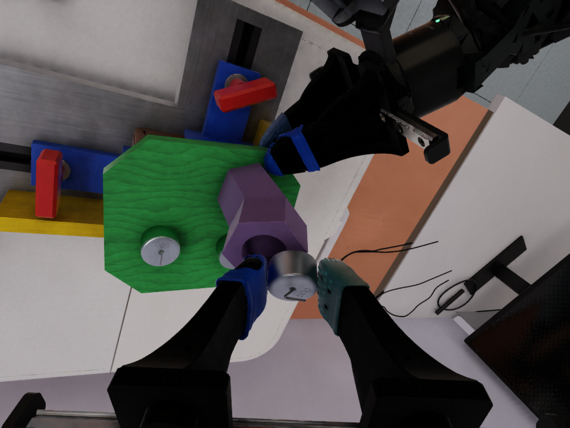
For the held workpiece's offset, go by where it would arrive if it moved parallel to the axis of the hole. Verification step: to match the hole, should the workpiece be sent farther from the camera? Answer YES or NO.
YES
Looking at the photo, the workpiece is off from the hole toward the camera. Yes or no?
Yes
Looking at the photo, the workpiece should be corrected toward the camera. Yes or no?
No
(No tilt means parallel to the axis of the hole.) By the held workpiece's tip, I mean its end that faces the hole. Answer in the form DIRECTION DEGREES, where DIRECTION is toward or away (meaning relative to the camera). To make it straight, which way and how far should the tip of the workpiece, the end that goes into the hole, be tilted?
away 13
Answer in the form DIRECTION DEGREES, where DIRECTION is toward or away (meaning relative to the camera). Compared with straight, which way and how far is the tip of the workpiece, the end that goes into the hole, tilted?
toward 13
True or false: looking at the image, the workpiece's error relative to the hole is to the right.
True
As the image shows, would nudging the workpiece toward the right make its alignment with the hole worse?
Yes
